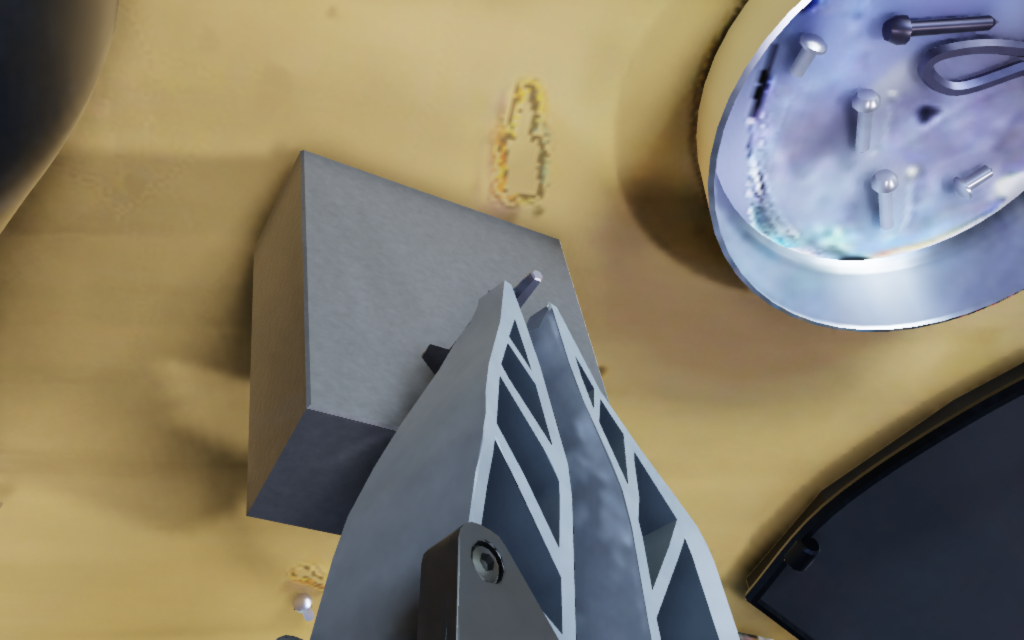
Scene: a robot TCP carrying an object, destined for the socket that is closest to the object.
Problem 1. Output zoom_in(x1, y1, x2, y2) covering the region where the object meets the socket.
zoom_in(340, 190, 590, 440)
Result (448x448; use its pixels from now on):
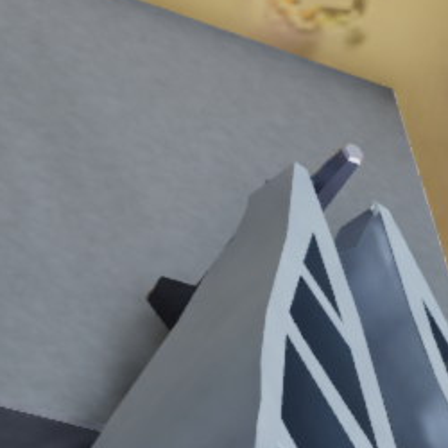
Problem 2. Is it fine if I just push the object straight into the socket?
Not yet. Swing the object's rear end 4 degrees to the left and 9 degrees away from the viewer, pivoting on its leading end. Shift the object 2.6 mm to the left and 3.0 mm away from the viewer. Then guide it straight in.
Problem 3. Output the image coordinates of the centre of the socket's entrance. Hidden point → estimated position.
(186, 309)
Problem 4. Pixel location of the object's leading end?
(212, 323)
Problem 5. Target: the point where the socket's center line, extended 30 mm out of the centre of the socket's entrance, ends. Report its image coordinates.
(346, 55)
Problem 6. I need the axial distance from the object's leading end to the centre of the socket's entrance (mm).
2.4
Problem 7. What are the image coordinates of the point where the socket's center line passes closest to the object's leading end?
(197, 290)
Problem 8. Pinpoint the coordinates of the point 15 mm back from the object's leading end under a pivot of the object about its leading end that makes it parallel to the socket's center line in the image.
(291, 200)
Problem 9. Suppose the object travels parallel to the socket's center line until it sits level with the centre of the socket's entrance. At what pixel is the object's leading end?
(200, 341)
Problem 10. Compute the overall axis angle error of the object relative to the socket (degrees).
10
